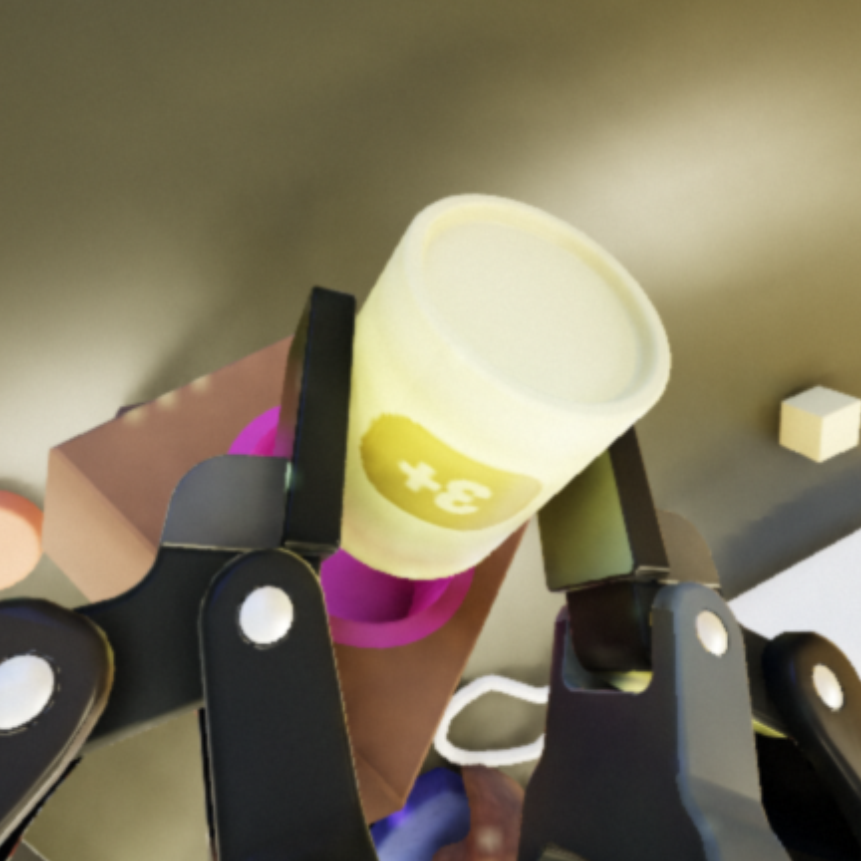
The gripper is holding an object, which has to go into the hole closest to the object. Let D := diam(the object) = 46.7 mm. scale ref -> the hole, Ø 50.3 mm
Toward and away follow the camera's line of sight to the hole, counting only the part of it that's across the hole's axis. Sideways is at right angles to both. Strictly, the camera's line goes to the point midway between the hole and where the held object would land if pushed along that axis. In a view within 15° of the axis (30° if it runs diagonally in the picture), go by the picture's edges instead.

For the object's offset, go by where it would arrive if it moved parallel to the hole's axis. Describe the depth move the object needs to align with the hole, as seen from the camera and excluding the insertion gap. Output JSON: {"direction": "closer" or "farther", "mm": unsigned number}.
{"direction": "closer", "mm": 2.5}

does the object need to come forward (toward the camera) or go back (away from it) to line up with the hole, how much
forward, 2.5 mm
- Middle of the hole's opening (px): (359, 501)
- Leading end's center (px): (411, 456)
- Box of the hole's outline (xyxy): [241, 411, 460, 623]
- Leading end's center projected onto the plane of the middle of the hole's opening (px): (375, 502)
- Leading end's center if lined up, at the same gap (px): (393, 453)
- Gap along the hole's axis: 17.2 mm

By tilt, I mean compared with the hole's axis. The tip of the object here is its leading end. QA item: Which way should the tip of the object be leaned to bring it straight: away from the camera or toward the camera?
The tip should be leaned 14° toward the camera.

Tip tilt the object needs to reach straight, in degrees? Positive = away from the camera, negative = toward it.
-14°
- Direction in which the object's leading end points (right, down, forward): [-0.33, 0.57, 0.75]
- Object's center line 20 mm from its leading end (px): (452, 405)
